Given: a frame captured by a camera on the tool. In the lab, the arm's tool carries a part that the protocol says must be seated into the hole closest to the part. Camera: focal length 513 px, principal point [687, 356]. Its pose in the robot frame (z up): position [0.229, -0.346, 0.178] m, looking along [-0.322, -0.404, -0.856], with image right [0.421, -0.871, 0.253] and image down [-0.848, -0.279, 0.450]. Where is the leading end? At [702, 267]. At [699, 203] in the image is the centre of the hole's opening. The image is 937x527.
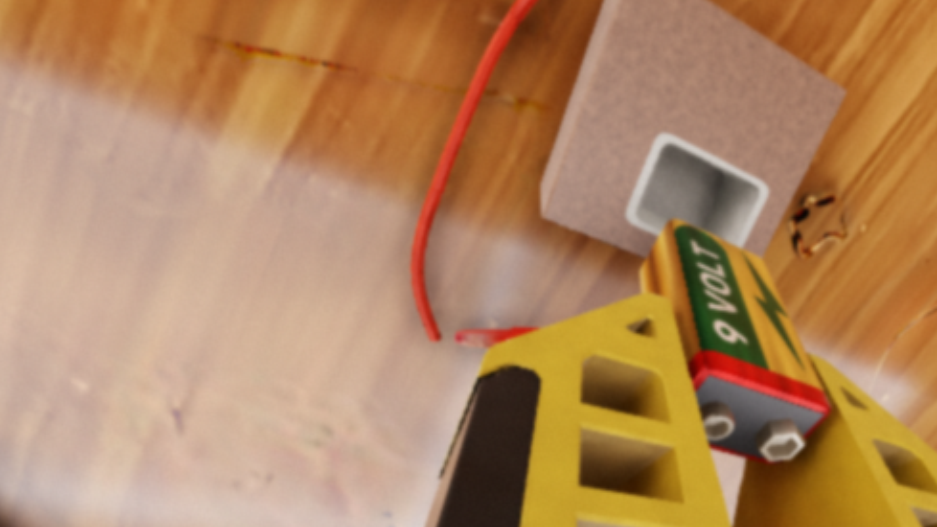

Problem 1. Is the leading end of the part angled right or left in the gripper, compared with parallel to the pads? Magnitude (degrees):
0°

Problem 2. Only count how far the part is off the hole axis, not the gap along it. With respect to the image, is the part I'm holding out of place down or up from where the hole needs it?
down

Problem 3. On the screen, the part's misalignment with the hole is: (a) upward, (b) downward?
(b) downward

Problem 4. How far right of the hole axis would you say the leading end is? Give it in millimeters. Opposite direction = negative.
-6

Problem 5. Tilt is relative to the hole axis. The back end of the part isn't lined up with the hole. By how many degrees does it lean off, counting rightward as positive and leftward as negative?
-7°

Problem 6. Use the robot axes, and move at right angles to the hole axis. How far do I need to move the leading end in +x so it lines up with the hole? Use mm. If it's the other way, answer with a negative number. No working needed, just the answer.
11

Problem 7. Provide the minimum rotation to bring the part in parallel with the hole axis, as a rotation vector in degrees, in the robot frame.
[0, 15, 0]

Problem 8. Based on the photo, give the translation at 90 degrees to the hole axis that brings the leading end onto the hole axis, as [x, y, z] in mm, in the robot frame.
[10.5, -1.7, 0.0]

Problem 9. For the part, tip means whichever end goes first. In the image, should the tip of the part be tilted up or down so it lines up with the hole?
down

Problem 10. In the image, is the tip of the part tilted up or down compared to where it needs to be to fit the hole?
up

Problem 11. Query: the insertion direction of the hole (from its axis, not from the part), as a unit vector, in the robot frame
[0.00, 0.00, -1.00]

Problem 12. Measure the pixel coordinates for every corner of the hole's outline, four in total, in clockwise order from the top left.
[665, 138], [763, 188], [728, 259], [632, 218]

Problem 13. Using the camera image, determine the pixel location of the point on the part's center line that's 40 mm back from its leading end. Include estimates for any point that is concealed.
[739, 398]

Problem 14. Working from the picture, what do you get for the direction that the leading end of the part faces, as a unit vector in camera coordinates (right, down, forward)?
[-0.13, -0.65, 0.75]

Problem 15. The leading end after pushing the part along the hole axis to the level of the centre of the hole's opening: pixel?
[676, 238]
